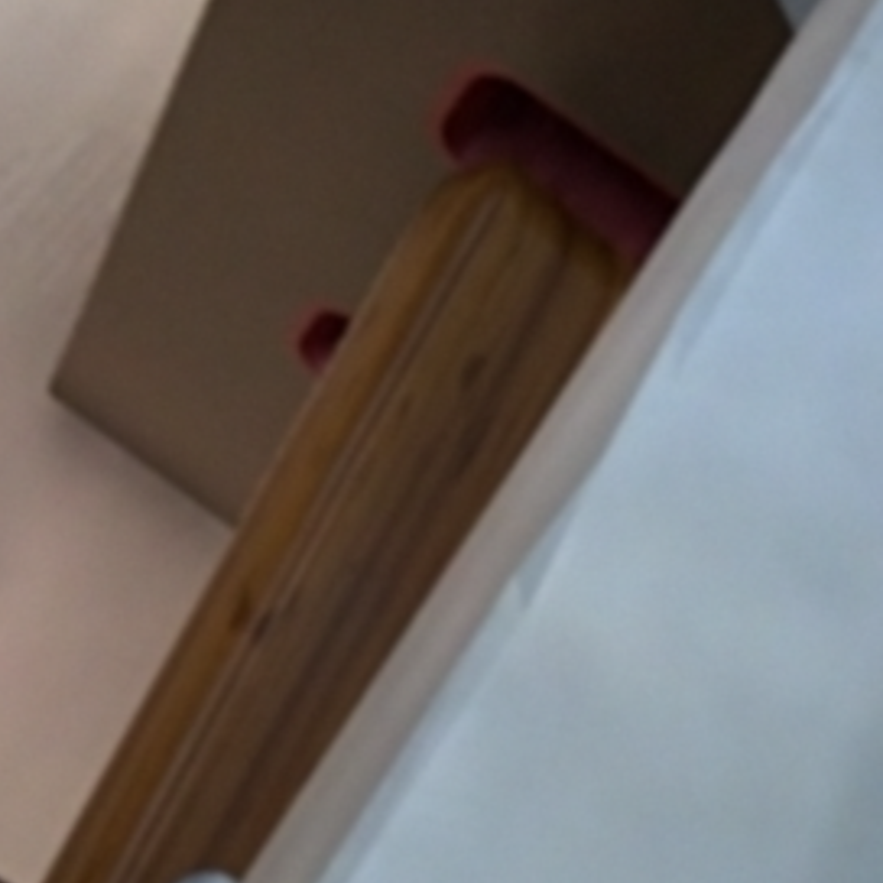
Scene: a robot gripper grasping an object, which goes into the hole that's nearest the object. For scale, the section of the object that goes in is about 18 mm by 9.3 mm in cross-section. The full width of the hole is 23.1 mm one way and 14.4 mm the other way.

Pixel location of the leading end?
[566, 212]

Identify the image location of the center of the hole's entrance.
[582, 196]

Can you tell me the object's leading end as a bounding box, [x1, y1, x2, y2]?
[477, 145, 654, 276]

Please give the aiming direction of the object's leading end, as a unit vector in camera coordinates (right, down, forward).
[0.46, -0.80, 0.38]

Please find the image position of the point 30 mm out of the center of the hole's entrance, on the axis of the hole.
[358, 514]

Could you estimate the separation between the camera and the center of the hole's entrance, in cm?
17.2 cm

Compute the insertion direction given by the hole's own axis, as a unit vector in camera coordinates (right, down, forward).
[0.52, -0.70, 0.49]

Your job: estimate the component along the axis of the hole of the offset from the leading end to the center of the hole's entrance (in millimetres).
2 mm

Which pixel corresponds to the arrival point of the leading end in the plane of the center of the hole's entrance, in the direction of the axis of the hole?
[581, 192]

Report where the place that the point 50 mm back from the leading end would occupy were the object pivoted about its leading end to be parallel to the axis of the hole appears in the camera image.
[161, 785]

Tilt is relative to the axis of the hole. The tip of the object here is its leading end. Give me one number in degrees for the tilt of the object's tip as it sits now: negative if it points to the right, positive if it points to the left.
+6°

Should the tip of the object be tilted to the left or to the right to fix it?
The tip should be tilted to the right.

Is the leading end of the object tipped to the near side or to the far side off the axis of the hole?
near side

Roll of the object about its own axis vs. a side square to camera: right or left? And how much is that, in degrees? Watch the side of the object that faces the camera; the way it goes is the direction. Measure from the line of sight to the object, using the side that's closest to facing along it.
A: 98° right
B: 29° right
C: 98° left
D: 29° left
B

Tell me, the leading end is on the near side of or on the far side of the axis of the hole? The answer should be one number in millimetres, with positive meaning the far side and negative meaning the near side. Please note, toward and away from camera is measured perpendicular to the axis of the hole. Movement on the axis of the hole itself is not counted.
0

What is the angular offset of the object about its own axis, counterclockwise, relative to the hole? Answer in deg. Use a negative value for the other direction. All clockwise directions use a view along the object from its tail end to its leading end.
-24

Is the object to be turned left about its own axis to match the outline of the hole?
yes
